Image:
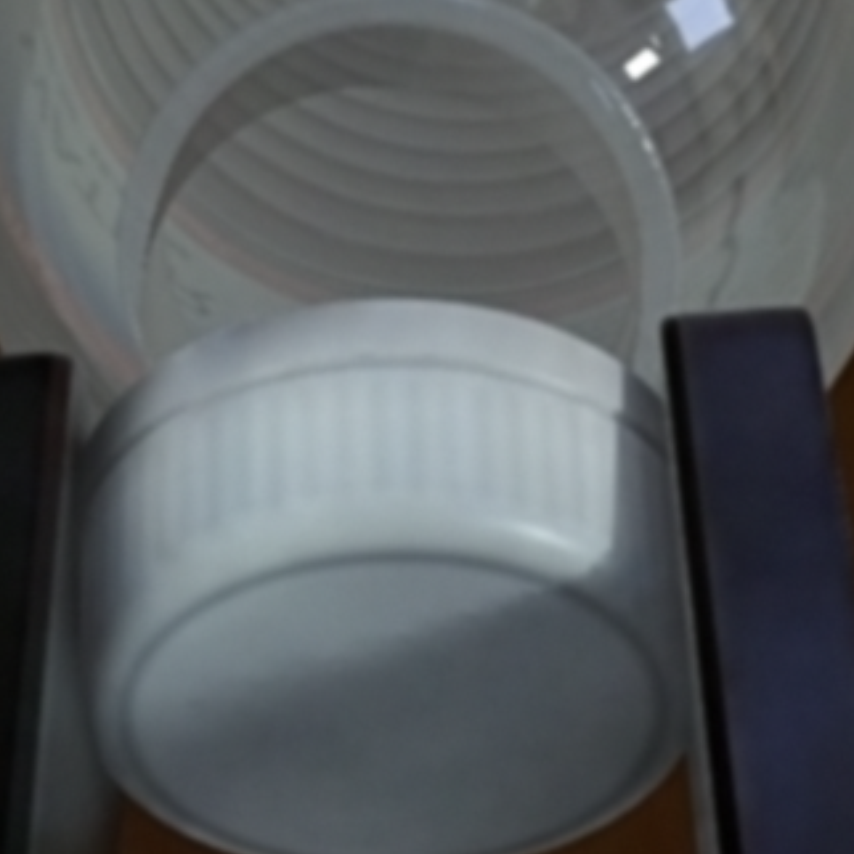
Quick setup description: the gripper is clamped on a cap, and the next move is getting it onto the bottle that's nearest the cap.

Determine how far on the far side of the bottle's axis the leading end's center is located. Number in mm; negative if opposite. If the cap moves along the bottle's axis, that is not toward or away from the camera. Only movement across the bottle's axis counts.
4.7
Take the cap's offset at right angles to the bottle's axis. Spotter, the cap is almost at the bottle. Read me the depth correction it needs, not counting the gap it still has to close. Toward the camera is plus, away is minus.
+4.7 mm
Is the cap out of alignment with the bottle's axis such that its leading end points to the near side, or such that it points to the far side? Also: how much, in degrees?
30.5° to the near side
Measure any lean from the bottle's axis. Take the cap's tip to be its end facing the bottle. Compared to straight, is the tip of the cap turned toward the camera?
Yes
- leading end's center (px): (385, 499)
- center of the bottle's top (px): (385, 327)
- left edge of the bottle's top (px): (136, 289)
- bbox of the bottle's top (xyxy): [136, 83, 638, 566]
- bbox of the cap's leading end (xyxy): [73, 294, 695, 680]
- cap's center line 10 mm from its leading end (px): (391, 685)
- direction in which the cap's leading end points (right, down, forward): [-0.01, -0.65, 0.76]
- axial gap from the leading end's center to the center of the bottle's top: 10.3 mm
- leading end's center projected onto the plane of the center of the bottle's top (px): (395, 421)
